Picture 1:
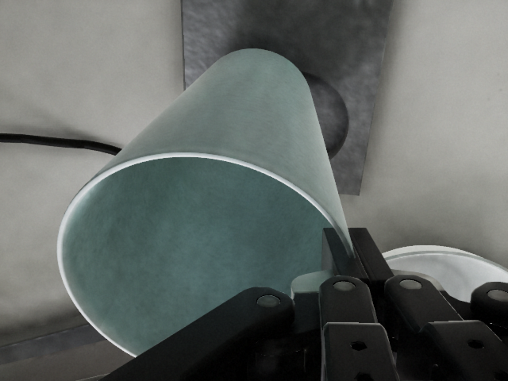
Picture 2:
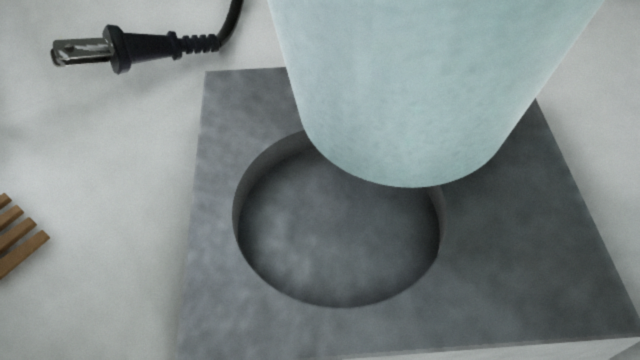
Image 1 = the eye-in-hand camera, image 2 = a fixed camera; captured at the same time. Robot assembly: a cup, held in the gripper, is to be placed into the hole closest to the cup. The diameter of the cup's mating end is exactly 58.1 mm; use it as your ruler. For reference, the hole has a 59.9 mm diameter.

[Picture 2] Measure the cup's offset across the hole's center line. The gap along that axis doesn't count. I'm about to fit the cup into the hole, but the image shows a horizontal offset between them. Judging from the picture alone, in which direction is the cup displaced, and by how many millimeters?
Right, 14.0 mm.

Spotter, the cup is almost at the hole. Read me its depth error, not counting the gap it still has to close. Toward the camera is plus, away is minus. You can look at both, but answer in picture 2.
-22.5 mm

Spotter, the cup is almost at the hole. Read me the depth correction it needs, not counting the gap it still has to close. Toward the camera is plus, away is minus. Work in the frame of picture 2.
+22.5 mm

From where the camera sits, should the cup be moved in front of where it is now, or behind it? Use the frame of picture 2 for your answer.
in front
